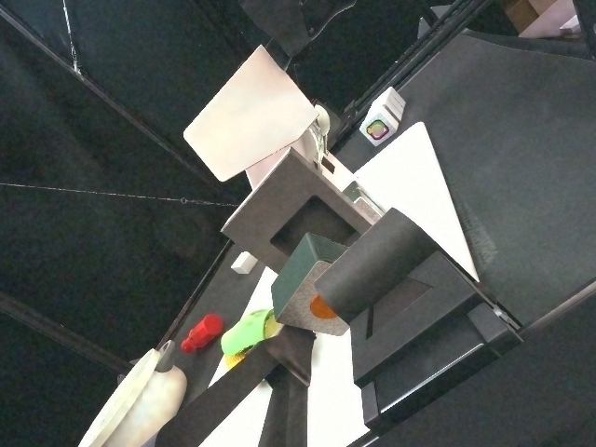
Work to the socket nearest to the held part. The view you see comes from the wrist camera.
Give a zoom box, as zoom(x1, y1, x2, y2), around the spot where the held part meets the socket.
zoom(200, 160, 390, 350)
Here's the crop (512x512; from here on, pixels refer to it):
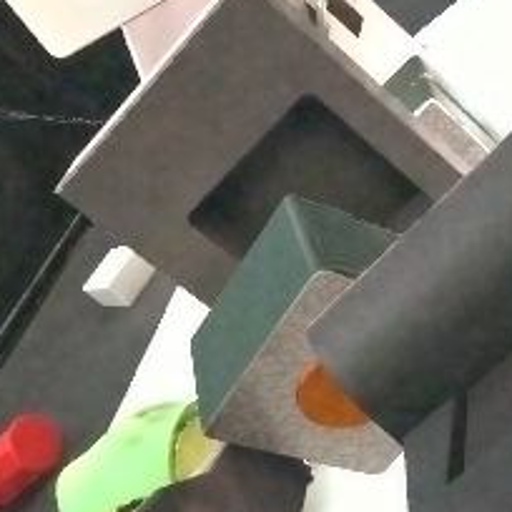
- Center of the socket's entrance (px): (312, 213)
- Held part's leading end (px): (319, 296)
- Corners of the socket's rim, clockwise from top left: (307, 89), (442, 207), (316, 322), (183, 219)
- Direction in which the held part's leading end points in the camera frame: [-0.19, -0.52, 0.83]
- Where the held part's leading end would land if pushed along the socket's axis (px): (314, 234)
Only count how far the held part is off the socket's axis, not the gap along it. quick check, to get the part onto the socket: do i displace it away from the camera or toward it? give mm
toward the camera, 4.9 mm
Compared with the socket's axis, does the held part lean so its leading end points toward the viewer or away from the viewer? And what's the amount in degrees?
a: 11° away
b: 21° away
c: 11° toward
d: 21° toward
c
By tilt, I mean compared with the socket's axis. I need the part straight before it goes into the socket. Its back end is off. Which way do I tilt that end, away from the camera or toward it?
Toward the camera.
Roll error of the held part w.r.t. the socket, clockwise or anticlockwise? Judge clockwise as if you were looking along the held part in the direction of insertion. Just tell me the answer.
Anticlockwise
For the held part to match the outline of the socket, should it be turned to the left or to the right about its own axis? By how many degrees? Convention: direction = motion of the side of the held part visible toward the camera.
12° right
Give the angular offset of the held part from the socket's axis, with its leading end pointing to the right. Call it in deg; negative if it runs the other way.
-11
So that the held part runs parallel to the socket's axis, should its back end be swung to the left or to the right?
Left
